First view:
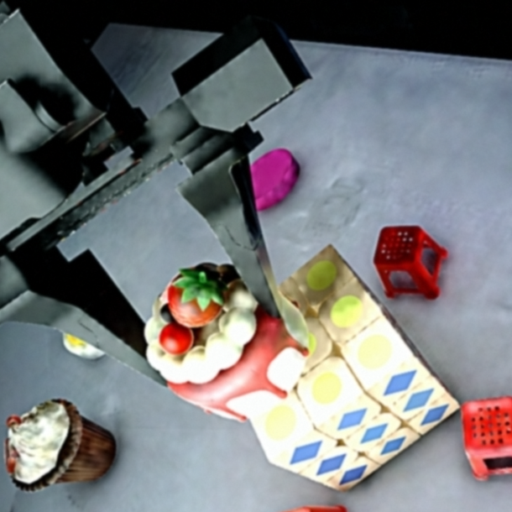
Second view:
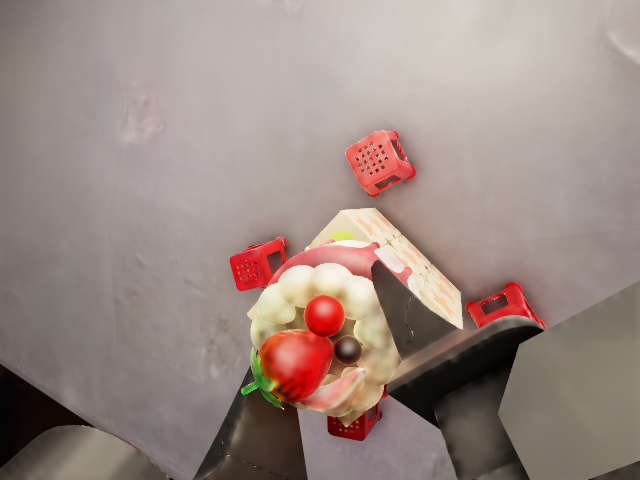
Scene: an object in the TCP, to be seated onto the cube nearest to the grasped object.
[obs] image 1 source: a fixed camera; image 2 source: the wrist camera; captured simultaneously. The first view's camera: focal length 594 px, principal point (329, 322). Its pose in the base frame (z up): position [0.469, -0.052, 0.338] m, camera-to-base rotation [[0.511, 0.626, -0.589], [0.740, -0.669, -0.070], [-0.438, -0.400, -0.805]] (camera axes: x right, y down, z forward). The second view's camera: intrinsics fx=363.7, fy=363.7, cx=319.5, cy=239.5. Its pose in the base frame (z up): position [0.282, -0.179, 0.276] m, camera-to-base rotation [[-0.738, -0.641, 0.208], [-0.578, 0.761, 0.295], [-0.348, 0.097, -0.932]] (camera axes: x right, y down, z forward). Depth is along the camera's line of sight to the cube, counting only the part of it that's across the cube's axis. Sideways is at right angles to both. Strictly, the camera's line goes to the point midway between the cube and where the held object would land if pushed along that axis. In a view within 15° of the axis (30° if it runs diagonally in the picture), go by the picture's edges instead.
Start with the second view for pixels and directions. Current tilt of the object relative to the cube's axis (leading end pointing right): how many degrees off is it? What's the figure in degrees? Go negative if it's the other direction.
0

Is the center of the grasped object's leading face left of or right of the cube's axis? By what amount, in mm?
12.6 mm right

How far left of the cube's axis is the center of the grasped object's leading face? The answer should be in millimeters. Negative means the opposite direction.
-12.6

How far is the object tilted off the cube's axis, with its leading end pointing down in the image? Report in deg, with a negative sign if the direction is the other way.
0

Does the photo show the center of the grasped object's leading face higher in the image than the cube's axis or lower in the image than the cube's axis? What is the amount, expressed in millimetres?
14.7 mm higher

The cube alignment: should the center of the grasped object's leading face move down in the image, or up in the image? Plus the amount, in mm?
14.7 mm down
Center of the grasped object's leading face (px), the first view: (250, 353)
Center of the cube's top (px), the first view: (302, 345)
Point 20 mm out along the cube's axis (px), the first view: (283, 330)
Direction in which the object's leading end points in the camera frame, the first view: [0.44, 0.40, 0.80]
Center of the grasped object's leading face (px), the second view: (354, 310)
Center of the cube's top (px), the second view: (342, 322)
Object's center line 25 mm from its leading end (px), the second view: (338, 327)
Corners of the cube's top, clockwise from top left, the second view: (340, 208), (464, 333), (344, 429), (244, 313)
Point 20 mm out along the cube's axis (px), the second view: (331, 334)
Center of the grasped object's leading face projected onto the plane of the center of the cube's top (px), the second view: (365, 298)
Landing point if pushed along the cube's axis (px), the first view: (274, 368)

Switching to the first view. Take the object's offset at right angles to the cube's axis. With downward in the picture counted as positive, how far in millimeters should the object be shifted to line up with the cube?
-18.4 mm
